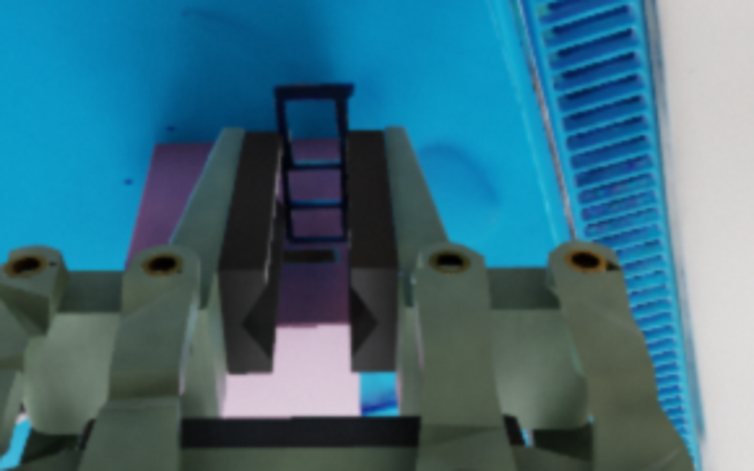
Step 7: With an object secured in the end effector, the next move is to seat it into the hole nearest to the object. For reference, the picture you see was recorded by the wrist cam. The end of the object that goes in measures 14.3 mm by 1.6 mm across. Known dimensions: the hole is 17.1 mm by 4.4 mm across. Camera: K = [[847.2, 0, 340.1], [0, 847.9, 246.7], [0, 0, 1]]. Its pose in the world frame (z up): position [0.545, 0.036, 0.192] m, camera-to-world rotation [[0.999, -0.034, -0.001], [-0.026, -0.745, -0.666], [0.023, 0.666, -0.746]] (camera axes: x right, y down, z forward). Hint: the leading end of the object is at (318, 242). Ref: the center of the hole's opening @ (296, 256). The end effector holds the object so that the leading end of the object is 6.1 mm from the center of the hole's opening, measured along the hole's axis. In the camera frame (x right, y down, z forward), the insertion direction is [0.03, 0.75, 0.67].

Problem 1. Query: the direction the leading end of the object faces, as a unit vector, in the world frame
[0.01, -1.00, 0.09]
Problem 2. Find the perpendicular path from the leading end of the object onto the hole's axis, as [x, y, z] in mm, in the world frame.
[-5.1, 0.0, -2.2]
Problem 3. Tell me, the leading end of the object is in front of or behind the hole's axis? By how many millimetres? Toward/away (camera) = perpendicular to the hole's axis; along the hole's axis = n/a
in front, 2.4 mm
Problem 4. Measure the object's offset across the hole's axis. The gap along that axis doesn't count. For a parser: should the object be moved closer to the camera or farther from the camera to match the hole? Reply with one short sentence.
It should be moved farther from the camera.
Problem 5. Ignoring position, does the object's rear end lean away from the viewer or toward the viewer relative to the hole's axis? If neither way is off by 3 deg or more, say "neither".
away
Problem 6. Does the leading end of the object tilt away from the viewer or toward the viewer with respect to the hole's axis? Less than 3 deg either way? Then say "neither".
toward
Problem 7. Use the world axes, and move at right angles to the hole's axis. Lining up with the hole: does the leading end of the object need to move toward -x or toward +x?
-x
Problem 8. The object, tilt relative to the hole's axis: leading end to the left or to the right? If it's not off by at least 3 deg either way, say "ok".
ok
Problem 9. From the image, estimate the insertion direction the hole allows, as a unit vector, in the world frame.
[0.00, -1.00, 0.00]
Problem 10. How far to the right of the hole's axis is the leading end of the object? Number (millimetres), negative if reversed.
5.0
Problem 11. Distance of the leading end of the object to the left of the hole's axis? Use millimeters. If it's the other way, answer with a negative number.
-5.0
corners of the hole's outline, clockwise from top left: (259, 251), (334, 249), (334, 262), (258, 264)
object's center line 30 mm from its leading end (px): (310, 120)
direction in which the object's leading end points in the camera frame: [0.04, 0.80, 0.59]
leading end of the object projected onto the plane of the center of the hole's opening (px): (319, 262)
